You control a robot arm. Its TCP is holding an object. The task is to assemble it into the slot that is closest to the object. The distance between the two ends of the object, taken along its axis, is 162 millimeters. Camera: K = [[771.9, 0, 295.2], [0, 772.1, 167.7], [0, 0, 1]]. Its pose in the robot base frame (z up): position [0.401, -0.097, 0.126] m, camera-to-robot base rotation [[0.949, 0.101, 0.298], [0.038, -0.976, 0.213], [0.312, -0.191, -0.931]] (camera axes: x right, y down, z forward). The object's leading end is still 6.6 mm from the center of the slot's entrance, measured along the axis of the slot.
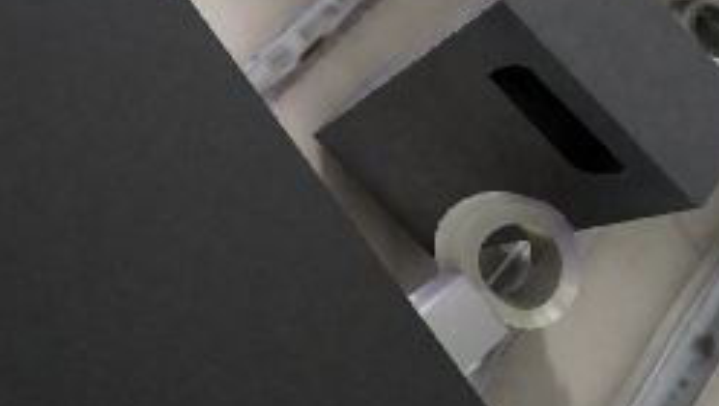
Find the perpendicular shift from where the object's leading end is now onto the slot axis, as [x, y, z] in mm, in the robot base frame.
[-11.0, 9.2, 8.6]

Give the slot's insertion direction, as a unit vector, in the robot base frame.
[0.64, 0.77, 0.00]

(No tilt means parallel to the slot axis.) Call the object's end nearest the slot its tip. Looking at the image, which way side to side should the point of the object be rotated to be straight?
Left

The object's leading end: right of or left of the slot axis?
Right

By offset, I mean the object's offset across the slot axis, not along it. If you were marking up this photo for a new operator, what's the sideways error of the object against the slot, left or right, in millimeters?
Right, 10 mm

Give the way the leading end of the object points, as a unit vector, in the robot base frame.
[0.75, 0.64, 0.18]

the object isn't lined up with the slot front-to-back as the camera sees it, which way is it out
back, away from the camera

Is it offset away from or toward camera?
Away

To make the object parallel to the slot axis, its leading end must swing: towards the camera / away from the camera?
Away

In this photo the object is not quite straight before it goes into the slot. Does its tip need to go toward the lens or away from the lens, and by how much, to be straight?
Away from the lens, 6°
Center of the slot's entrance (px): [554, 121]
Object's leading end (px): [559, 219]
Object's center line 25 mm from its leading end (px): [448, 310]
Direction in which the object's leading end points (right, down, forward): [0.79, -0.58, 0.19]
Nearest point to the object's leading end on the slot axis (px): [532, 149]
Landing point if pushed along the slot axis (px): [578, 192]
